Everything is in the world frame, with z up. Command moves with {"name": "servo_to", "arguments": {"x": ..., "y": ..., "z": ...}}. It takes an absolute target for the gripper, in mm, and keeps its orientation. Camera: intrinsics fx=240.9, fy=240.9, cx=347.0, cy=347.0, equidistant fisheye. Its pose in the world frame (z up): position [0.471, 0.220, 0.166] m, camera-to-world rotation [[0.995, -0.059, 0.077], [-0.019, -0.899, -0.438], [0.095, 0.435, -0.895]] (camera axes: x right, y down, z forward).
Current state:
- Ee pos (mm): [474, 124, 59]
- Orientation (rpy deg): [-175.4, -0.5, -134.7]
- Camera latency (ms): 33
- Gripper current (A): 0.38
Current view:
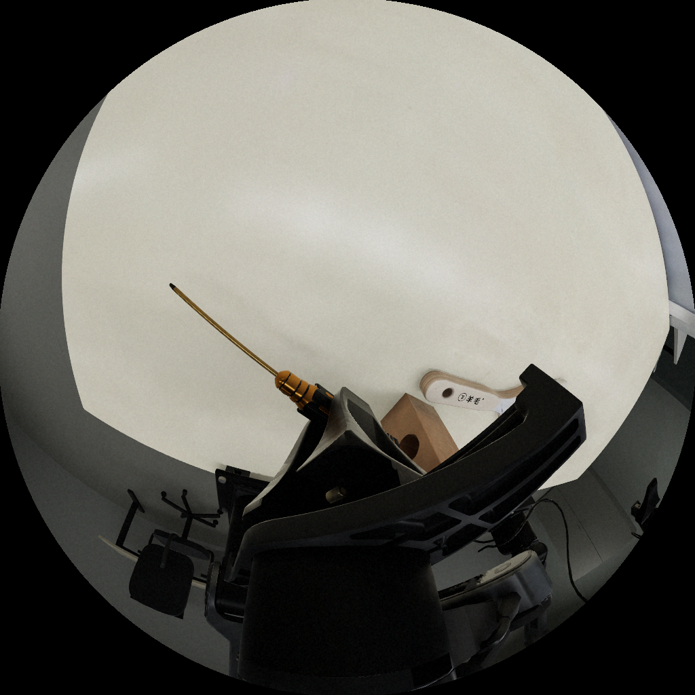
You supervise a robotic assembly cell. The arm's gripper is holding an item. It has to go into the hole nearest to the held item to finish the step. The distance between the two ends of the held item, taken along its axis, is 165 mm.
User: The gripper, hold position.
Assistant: {"name": "servo_to", "arguments": {"x": 474, "y": 124, "z": 59}}

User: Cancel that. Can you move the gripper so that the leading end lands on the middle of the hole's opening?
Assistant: {"name": "servo_to", "arguments": {"x": 495, "y": 104, "z": 43}}
